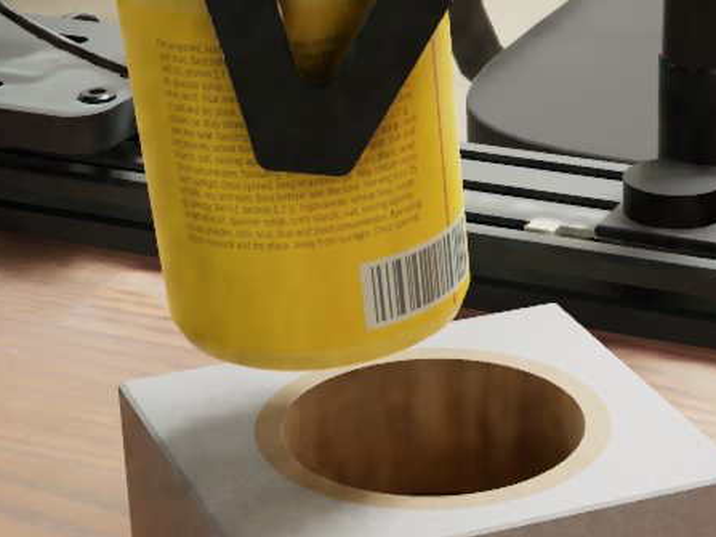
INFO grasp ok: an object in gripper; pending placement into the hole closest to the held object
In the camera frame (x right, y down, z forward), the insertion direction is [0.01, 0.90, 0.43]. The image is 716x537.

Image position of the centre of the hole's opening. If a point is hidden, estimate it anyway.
(433, 423)
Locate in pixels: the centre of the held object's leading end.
(323, 317)
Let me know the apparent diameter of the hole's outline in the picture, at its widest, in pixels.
304 px
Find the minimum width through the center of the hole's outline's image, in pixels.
138 px
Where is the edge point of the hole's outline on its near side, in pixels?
(439, 496)
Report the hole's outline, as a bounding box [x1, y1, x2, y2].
[280, 358, 584, 496]
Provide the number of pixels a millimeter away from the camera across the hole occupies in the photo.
2.6
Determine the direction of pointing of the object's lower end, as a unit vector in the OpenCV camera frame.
[0.08, 0.90, 0.42]
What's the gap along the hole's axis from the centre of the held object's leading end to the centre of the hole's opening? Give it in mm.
20.3 mm
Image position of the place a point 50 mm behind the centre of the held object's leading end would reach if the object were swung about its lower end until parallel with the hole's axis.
(308, 28)
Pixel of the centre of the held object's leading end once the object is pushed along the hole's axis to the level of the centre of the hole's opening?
(328, 426)
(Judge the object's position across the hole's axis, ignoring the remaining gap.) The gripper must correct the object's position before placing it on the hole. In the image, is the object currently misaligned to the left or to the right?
To the left
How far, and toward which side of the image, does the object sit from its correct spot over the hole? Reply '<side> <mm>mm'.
left 17.9mm
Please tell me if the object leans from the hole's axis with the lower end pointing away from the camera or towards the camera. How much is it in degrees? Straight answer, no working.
towards, 1 degree
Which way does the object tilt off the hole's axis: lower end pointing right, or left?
right
